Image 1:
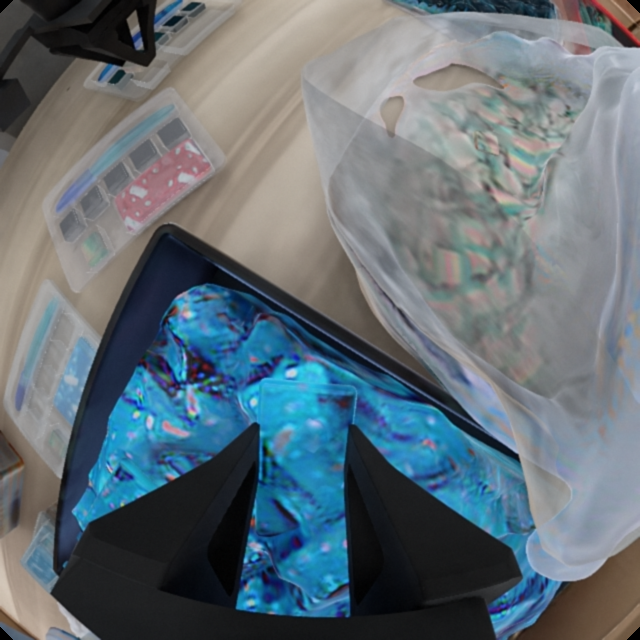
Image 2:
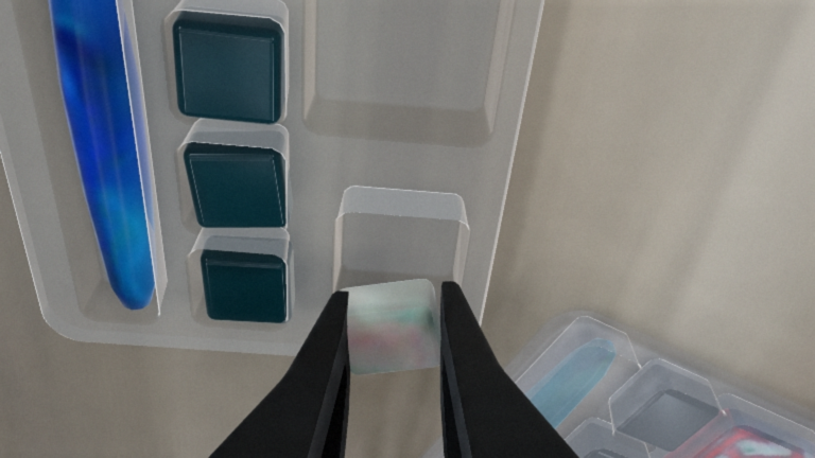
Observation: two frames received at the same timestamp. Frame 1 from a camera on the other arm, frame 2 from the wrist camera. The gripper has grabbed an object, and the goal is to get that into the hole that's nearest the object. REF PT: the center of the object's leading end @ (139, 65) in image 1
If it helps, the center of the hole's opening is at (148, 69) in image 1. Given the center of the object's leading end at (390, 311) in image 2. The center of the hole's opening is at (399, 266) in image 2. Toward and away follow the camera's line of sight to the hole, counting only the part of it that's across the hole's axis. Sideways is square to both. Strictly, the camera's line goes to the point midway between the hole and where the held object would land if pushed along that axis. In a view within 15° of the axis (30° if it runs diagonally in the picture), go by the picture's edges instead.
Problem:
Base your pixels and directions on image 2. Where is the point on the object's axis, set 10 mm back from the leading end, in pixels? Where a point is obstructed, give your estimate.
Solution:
(389, 345)
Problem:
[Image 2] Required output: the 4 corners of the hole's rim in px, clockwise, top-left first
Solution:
(335, 212), (472, 222), (456, 315), (331, 306)
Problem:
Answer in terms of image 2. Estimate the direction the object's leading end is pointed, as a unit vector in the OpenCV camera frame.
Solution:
[0.01, -0.61, 0.79]
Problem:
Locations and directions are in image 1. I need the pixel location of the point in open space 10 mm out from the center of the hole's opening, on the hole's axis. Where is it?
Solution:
(143, 63)
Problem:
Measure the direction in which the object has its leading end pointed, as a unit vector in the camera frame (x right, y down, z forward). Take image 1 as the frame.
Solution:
[-0.03, -0.03, 1.00]
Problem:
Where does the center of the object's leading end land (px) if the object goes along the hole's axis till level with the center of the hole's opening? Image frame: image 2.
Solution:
(391, 278)
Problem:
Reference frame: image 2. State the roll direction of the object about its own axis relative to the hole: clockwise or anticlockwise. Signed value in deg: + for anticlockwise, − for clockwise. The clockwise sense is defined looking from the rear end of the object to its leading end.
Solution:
15
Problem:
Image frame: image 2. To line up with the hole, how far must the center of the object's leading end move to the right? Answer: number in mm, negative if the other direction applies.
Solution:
1.5
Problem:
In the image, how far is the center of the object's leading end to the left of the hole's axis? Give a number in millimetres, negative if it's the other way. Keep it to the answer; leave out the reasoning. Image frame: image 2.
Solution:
1.5
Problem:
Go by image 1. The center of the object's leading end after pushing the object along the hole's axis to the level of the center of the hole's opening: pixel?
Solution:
(144, 72)
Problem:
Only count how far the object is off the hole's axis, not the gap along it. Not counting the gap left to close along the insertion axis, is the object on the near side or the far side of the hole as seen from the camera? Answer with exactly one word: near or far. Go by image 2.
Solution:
far
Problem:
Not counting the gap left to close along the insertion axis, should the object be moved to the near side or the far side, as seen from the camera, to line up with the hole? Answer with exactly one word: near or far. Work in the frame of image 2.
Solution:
near
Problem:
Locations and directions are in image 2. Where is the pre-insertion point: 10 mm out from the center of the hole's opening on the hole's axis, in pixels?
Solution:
(398, 296)
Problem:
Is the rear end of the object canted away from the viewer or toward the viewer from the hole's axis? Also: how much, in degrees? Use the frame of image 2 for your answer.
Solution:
0°
